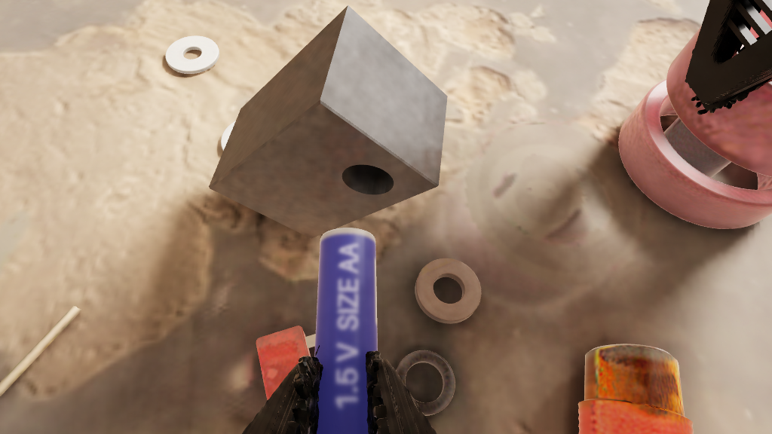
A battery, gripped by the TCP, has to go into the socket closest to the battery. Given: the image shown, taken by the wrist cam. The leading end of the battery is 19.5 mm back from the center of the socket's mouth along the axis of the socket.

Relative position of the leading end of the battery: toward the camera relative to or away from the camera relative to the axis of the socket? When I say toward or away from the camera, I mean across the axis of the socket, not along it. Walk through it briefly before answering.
Leading end at (348, 233), socket at (367, 180)
Gap along the axis ≈ 19.5 mm
Pushed straight in, it lands at (360, 175)
Its miss has a component of 3.2 px toward the camera
Scale that way ≈ 1.86 px/mm
Offset = 3.2 / 1.86 = 1.7 mm
=> Toward

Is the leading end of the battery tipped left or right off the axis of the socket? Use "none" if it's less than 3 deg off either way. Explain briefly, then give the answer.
Leading end at (348, 233)
30 mm back along its center line: (346, 346)
If it were straight, that would be at (324, 344)
The difference has a component of 21.5 px right
At about 4.17 px/mm, that's 21.5 / 4.17 = 5.2 mm
Its rear end leans asin(5.2 / 30) = 10° that way, so its leading end points left
=> Left
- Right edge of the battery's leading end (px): (372, 234)
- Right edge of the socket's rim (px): (393, 185)
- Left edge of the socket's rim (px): (341, 175)
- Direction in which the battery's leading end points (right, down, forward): [-0.03, -0.88, 0.47]
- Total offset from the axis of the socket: 3.0 mm
